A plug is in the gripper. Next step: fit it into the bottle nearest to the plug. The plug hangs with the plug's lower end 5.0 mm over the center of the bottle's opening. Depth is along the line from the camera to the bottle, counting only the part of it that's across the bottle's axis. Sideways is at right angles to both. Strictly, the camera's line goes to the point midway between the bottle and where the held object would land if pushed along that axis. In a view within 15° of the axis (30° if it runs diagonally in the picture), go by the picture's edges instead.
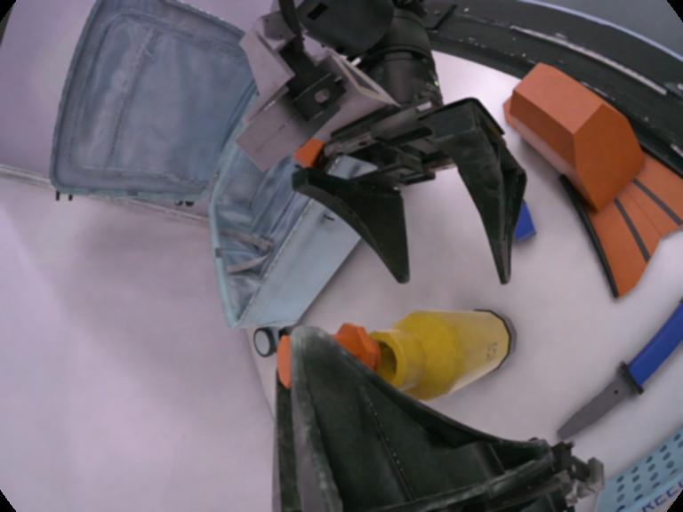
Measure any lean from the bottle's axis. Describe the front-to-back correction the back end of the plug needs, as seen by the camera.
Leaning toward the camera

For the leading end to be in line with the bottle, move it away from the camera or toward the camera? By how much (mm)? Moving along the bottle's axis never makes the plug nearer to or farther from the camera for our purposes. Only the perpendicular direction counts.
Toward, 0.1 mm

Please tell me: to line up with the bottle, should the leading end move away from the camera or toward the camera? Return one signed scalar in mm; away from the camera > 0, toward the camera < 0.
-0.1

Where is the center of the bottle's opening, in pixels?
(377, 364)

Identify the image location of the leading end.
(369, 355)

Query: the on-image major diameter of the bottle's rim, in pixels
47 px

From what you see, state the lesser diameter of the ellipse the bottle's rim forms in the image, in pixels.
36 px

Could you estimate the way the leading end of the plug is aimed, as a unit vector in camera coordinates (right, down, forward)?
[0.87, 0.09, 0.48]

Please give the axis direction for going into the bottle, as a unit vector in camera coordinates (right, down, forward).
[0.73, 0.17, 0.66]

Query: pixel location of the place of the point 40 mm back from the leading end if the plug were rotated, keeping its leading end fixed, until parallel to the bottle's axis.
(303, 361)

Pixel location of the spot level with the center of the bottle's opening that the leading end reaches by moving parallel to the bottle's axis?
(375, 354)

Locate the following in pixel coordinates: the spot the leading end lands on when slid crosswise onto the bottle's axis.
(370, 365)
